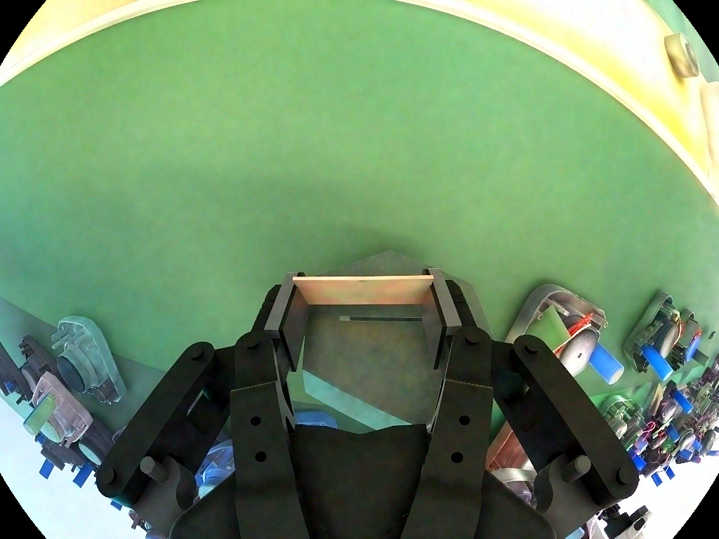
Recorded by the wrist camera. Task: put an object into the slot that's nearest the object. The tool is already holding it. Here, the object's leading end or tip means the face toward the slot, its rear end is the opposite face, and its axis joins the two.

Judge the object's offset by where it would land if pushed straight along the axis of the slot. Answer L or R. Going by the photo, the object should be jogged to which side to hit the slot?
R

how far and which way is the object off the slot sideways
19.8 mm left

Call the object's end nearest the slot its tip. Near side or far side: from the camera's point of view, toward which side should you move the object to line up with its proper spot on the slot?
Far side

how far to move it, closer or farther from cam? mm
farther, 7.0 mm

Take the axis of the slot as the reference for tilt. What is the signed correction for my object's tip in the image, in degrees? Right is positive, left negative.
-4.7°

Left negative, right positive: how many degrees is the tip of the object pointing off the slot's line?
4.7°

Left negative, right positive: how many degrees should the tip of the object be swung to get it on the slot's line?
-4.7°

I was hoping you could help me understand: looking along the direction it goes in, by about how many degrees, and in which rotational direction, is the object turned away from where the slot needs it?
3.8° clockwise

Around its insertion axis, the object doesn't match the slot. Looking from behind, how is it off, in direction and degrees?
Clockwise by 3.8°

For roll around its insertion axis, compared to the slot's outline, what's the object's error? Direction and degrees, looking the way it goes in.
Clockwise 3.8°

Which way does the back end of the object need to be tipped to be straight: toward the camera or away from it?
The back end needs to be tipped away from the camera.

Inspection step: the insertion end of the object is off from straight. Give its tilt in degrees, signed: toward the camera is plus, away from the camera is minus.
-22.5°

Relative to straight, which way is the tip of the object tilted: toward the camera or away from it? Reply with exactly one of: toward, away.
away
